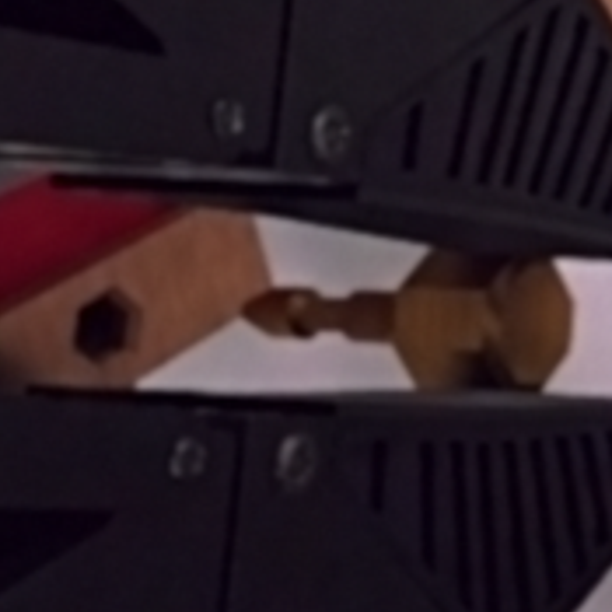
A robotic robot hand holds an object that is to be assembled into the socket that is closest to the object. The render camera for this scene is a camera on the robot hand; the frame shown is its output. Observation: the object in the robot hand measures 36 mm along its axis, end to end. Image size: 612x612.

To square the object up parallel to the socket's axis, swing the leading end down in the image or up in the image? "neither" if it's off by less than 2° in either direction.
neither

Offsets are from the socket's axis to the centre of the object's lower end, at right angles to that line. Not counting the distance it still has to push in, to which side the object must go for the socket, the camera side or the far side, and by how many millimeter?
To the camera side, 4.4 mm.

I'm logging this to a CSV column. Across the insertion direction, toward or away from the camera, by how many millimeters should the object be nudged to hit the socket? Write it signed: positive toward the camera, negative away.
4.4

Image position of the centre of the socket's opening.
x=108, y=330

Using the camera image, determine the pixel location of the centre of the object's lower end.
x=247, y=311

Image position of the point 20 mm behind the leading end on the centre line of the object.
x=404, y=318

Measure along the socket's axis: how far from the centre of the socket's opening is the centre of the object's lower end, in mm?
13.5 mm

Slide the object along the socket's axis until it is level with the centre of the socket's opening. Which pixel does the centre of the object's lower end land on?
x=144, y=304

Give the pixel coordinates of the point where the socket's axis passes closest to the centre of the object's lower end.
x=214, y=337
